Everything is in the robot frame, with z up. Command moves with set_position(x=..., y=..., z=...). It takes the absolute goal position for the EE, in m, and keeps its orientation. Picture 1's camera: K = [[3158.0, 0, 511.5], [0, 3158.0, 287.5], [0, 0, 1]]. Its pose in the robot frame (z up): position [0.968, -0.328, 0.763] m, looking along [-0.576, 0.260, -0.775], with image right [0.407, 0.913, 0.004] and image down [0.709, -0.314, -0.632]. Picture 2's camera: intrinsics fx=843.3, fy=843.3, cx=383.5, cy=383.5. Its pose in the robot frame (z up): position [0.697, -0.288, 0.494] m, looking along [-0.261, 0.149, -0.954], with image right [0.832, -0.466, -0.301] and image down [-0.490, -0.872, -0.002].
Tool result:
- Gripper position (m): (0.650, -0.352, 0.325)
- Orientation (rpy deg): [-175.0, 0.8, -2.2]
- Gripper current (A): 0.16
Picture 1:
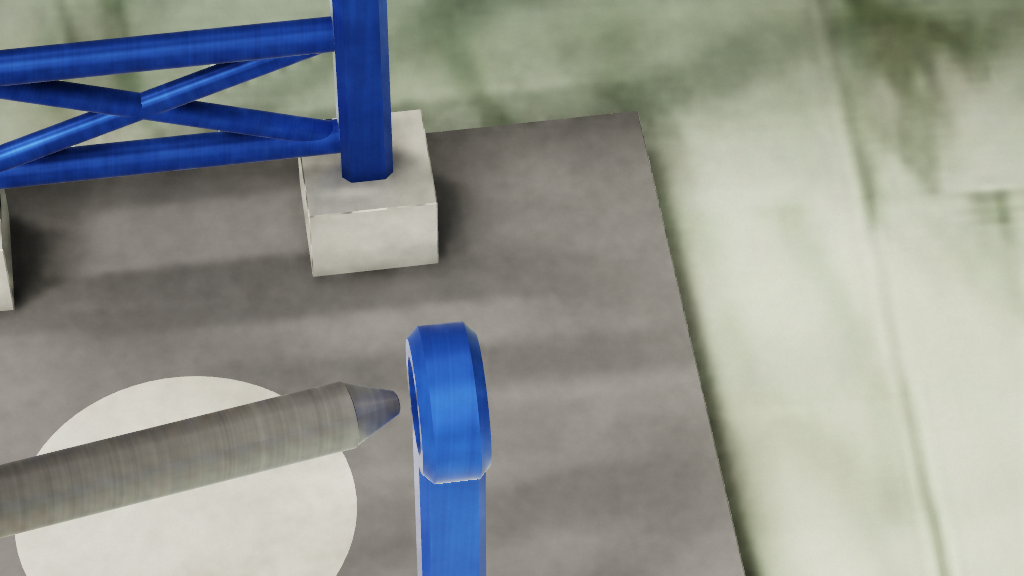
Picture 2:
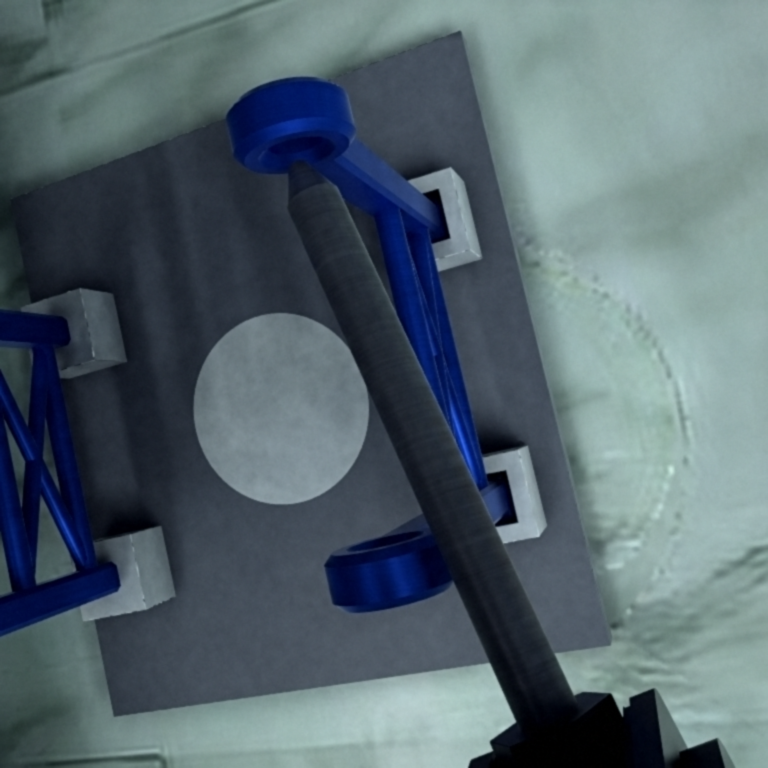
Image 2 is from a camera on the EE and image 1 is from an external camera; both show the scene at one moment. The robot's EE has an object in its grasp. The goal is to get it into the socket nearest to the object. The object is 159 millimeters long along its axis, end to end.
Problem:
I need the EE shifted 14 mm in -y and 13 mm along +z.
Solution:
set_position(x=0.650, y=-0.366, z=0.338)
